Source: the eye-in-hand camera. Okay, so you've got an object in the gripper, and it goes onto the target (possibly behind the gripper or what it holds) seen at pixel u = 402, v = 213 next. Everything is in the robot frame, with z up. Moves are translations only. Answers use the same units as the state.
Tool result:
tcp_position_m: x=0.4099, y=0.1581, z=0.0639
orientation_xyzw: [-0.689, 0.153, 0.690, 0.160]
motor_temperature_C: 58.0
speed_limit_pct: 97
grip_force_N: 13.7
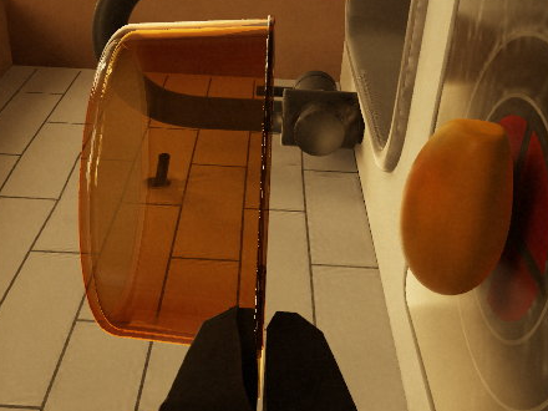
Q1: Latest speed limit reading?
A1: 97%
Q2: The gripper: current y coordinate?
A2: 0.1581
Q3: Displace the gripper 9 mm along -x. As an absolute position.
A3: x=0.4009, y=0.1581, z=0.0639
